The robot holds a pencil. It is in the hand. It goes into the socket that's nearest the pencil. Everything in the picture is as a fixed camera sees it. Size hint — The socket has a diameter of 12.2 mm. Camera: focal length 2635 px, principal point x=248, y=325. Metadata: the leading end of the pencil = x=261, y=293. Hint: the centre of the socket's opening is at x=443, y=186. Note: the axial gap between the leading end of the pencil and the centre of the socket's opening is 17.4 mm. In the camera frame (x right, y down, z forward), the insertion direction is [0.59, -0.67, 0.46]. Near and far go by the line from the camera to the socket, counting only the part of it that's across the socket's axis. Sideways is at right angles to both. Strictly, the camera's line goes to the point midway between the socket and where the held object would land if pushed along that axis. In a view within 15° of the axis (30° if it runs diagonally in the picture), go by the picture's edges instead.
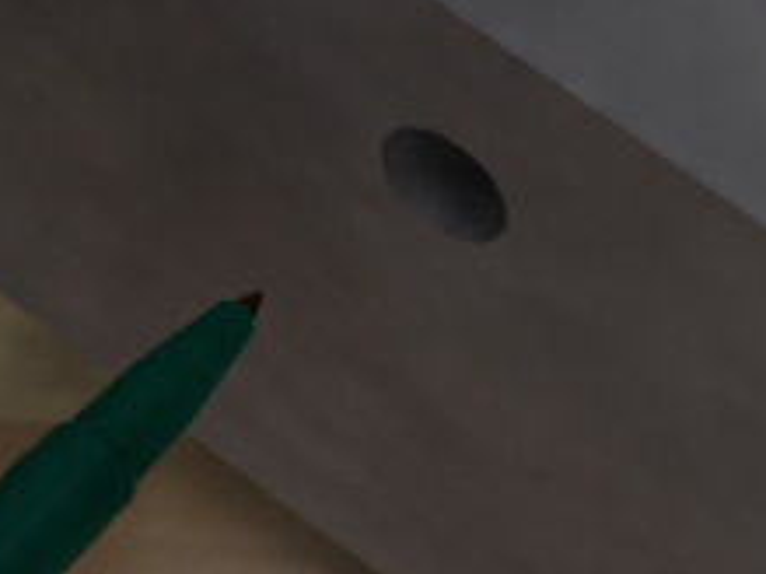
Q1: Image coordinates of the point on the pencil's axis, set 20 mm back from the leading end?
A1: x=105, y=451
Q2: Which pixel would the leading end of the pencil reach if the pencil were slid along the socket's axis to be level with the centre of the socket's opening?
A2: x=385, y=151
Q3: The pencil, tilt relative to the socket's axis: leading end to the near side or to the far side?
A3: Far side
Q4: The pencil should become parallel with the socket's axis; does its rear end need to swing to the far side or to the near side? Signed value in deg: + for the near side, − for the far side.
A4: -6.4
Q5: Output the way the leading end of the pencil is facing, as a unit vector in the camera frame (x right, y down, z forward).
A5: [0.58, -0.59, 0.55]
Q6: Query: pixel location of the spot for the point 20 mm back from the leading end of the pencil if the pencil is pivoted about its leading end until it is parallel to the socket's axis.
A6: x=105, y=469
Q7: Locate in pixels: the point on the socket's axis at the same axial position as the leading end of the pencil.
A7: x=319, y=330
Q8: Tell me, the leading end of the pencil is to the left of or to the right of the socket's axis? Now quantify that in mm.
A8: 5.4 mm left
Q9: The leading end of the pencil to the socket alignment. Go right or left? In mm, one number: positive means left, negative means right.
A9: -5.4
